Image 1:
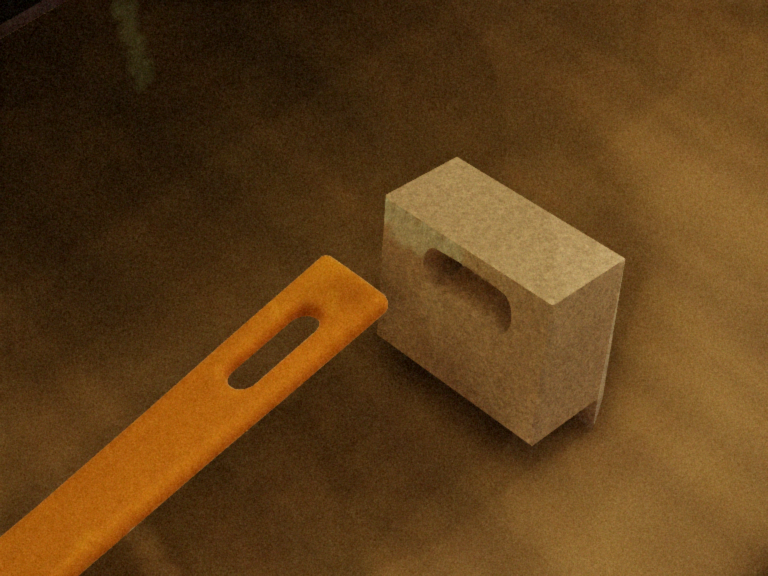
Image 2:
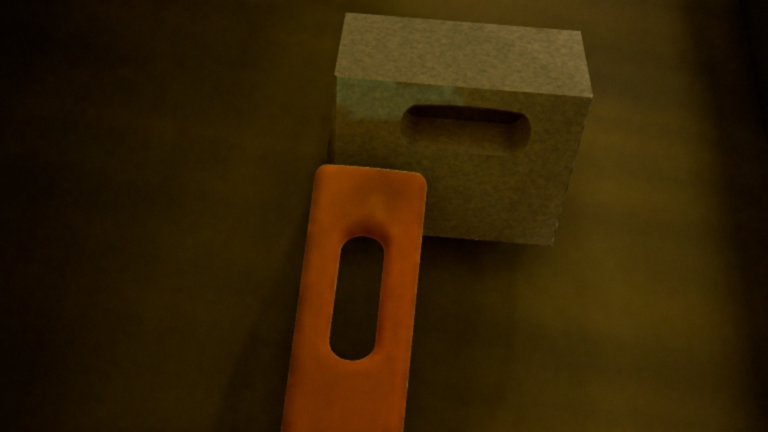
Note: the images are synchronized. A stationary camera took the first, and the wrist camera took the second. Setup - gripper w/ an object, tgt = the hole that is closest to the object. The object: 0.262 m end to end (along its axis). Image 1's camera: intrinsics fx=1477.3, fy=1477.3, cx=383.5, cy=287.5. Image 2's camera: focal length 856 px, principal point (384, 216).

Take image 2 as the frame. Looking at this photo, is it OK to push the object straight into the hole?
No. Swing the object's rear end 16 degrees closer to the camera, pivoting on its leading end. Shift the object 19.1 mm right. Then slide it straight in.
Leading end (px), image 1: (359, 278)
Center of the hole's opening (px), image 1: (466, 289)
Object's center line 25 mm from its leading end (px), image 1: (281, 344)
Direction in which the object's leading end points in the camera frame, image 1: [0.71, -0.61, 0.35]
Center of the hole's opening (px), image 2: (465, 130)
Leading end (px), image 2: (371, 171)
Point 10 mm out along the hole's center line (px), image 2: (465, 159)
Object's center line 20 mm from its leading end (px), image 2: (361, 258)
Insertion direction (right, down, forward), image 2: [0.06, -0.69, 0.72]
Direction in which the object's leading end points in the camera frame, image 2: [0.09, -0.86, 0.50]
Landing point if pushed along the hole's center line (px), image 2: (377, 120)
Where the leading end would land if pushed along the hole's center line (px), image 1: (409, 249)
